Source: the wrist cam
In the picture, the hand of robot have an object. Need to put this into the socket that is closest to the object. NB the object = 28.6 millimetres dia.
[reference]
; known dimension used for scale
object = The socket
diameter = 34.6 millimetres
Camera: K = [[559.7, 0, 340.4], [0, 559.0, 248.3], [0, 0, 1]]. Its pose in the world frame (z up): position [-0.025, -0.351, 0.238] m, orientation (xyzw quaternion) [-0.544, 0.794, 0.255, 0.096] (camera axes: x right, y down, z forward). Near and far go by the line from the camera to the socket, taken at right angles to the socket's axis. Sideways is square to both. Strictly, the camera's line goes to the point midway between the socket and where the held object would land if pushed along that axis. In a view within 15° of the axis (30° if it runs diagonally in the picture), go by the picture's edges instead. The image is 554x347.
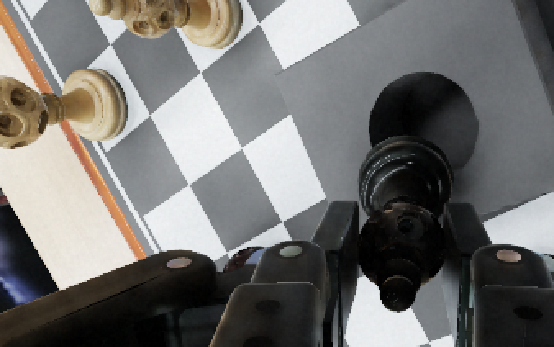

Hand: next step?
Swing the object's back end 16.7° up in the image and 12.5° away from the camera, pivoting on its leading end. Shift the object 11.4 mm up in the image and 8.8 mm toward the camera. Then slide it straight in.
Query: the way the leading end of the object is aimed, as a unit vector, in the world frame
[0.27, 0.23, -0.94]
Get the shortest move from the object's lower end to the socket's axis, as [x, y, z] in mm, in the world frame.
[11.9, -8.0, 0.0]
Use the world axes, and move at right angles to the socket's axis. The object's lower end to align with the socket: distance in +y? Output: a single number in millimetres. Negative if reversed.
-8.0
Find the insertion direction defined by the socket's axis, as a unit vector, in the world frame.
[0.00, 0.00, -1.00]
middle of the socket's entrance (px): (421, 131)
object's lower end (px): (405, 180)
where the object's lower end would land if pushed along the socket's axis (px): (412, 176)
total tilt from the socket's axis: 20.8°
